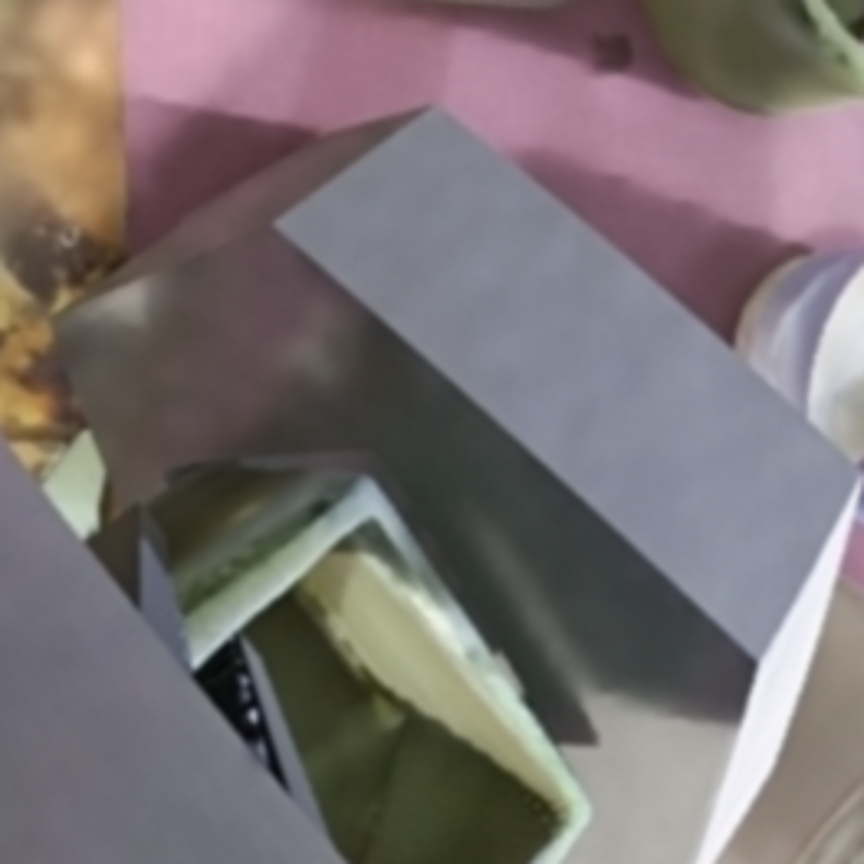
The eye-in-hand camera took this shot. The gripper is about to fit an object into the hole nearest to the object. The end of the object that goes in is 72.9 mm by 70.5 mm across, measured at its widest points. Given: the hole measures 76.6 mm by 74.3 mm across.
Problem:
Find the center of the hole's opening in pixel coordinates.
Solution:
(354, 623)
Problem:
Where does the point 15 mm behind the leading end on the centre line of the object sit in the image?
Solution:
(318, 686)
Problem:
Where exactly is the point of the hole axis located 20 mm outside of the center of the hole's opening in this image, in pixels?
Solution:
(281, 696)
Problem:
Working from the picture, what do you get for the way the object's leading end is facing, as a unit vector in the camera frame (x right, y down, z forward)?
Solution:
[0.75, -0.57, 0.33]
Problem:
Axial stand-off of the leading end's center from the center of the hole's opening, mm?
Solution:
6 mm
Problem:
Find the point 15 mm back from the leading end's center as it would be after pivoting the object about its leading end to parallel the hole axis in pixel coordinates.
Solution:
(325, 687)
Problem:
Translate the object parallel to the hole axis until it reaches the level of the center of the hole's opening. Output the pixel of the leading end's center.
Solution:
(406, 603)
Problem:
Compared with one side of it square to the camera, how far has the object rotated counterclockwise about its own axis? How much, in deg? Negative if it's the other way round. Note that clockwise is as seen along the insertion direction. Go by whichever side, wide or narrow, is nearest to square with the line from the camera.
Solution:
-26.7
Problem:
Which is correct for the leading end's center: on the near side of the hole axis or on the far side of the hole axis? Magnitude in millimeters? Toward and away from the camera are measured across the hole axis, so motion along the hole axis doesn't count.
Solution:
21 mm to the near side
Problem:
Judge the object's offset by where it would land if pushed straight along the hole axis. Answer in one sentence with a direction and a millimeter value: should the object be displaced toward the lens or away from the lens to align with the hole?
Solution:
It should be displaced 21 mm away from the lens.
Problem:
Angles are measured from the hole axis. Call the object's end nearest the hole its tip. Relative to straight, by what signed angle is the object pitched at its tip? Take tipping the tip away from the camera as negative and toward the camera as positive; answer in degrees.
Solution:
+8.4°
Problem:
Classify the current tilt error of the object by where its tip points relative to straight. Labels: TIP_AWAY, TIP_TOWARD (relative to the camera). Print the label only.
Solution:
TIP_TOWARD
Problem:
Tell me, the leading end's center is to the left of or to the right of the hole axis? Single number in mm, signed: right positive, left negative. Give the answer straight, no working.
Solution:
4
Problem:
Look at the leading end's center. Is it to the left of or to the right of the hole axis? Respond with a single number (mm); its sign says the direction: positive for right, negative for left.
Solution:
4
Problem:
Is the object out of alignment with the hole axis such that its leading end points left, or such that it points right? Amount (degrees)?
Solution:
3.3 degrees right
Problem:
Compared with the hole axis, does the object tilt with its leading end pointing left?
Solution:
No
